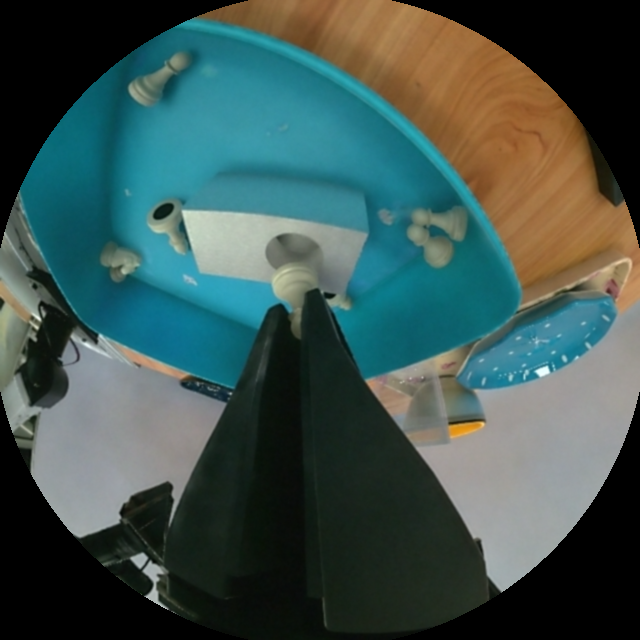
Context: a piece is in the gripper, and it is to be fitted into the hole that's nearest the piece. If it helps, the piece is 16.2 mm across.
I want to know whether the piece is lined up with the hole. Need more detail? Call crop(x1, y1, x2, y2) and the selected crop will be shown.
crop(220, 230, 340, 350)
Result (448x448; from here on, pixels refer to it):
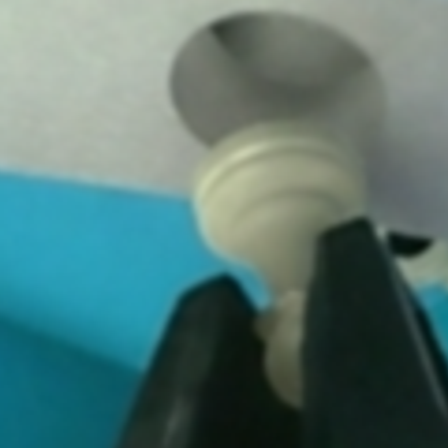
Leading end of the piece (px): (276, 179)
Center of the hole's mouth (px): (276, 99)
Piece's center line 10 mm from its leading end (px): (294, 261)
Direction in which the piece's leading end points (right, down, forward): [-0.22, -0.84, 0.50]
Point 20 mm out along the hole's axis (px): (237, 264)
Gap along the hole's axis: 5.6 mm
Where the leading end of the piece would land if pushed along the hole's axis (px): (285, 138)
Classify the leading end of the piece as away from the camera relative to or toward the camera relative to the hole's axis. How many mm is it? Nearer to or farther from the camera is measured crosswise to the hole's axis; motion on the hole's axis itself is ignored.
Away, 5.0 mm
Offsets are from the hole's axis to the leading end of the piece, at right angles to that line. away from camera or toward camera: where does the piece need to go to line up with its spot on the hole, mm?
toward camera, 5.0 mm
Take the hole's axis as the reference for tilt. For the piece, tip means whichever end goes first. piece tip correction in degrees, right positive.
18
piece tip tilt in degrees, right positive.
-18
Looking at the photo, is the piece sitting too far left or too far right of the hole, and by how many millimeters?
Too far right, 1.7 mm
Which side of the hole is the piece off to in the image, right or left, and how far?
Right, 1.7 mm
